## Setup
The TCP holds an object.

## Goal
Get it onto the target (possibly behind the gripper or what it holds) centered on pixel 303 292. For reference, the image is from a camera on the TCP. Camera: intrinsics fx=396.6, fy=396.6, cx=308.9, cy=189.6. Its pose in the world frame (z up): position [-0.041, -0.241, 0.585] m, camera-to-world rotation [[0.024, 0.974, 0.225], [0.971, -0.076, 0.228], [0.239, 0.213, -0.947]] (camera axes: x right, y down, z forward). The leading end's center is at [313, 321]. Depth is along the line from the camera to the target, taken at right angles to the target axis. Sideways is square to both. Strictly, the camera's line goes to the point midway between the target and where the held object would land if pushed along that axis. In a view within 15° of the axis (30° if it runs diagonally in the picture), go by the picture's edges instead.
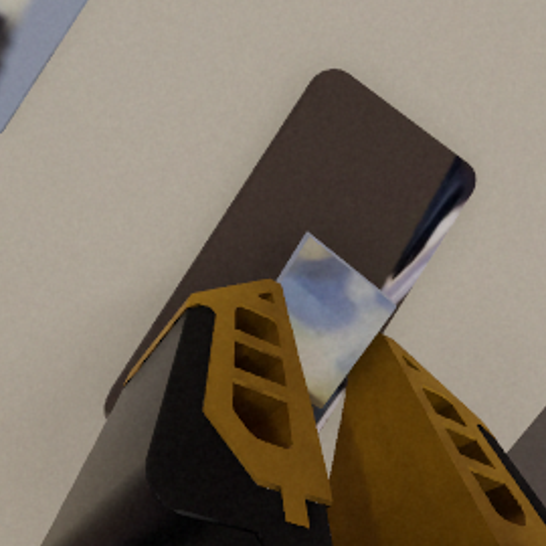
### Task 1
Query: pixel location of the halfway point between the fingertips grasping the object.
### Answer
[322, 315]
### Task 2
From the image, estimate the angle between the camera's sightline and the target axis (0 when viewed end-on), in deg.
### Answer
30 deg
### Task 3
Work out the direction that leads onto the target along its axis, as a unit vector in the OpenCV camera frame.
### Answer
[-0.24, -0.21, 0.95]
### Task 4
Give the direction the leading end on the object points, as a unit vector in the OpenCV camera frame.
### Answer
[-0.18, -0.28, 0.94]
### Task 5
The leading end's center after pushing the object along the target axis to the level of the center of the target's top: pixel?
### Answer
[304, 301]
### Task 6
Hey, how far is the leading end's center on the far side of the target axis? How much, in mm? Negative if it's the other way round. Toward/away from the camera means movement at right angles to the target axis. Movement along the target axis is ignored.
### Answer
3
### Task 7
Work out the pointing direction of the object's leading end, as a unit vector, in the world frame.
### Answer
[-0.06, 0.06, -1.00]
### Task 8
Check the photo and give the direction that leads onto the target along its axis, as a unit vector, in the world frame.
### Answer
[0.00, 0.00, -1.00]
